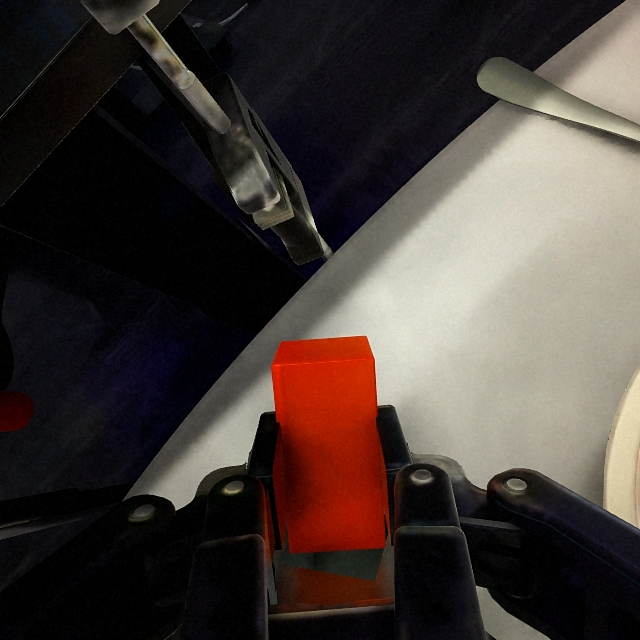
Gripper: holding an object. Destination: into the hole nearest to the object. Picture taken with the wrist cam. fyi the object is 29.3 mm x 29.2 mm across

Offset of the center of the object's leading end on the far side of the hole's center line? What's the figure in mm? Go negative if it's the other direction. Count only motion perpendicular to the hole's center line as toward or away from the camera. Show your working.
Leading end at (337, 523), hole at (338, 537)
Gap along the axis ≈ 1.7 mm
Pushed straight in, it lands at (337, 527)
Its miss has a component of 10.2 px to the far side
Scale that way ≈ 2.06 px/mm
Offset = 10.2 / 2.06 = 5.0 mm
So: 5.0
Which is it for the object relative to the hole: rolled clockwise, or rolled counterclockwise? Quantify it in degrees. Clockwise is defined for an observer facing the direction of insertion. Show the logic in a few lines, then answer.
Across its leading end, its midline runs from (293, 526) to (381, 520)
Matched to the hole, that would run from (295, 518) to (380, 528)
So it's rolled about 17° counterclockwise
So: counterclockwise, 17°
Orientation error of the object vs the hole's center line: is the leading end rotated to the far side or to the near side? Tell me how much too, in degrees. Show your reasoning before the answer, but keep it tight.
Leading end at (337, 523)
50 mm back along its center line: (325, 377)
If it were straight, that would be at (327, 381)
The difference has a component of 4.6 px to the far side
At about 1.22 px/mm, that's 4.6 / 1.22 = 3.8 mm
Its back end leans asin(3.8 / 50) = 4° that way, so its leading end points to the near side
So: near side, 4°
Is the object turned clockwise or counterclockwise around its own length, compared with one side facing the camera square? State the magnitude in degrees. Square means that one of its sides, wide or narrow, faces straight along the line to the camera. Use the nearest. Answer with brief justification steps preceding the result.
Across its leading end, its midline runs from (293, 526) to (381, 520)
Square to the camera, that would run from (292, 526) to (381, 520)
So it's rolled about 2° clockwise
So: clockwise, 2°
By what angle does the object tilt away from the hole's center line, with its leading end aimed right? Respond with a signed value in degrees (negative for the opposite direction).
1
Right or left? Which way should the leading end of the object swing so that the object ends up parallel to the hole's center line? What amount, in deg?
left, 1°
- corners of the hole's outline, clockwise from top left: (309, 503), (393, 515), (375, 581), (277, 563)
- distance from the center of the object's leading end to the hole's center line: 4.9 mm
